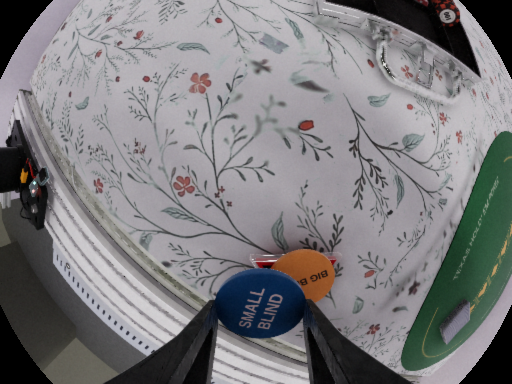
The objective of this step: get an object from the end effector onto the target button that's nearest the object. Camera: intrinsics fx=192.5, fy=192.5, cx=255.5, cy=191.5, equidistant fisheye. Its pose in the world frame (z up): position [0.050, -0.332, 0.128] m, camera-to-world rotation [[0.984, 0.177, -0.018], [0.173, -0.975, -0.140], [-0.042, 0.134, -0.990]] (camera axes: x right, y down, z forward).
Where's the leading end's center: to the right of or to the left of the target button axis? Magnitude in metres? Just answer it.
left, 0.0274 m

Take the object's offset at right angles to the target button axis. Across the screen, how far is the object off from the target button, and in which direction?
27.4 mm to the left

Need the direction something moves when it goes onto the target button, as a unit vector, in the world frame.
[0.00, 0.00, -1.00]

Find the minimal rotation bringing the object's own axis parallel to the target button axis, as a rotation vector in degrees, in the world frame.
[1, -1, 0]

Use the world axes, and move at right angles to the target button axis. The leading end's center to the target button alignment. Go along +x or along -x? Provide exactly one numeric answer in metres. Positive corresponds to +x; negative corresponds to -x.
0.0295

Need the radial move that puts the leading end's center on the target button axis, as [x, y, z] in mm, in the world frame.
[29.5, -1.0, 0.0]

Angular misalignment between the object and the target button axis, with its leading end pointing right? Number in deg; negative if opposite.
-1

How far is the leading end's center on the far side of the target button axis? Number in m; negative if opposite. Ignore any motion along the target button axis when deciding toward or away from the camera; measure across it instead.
-0.0109

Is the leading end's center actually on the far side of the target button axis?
no

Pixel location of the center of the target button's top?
(302, 282)

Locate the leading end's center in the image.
(260, 304)

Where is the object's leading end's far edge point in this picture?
(266, 332)

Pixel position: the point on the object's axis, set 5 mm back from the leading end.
(260, 310)

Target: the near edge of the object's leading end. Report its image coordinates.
(252, 268)

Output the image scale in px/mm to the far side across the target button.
1.1

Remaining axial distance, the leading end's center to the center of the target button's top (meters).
0.0302 m

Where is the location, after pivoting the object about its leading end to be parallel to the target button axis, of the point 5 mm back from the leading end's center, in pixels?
(260, 310)

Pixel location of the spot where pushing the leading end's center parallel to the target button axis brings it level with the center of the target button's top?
(261, 276)

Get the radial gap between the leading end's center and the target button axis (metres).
0.0296 m
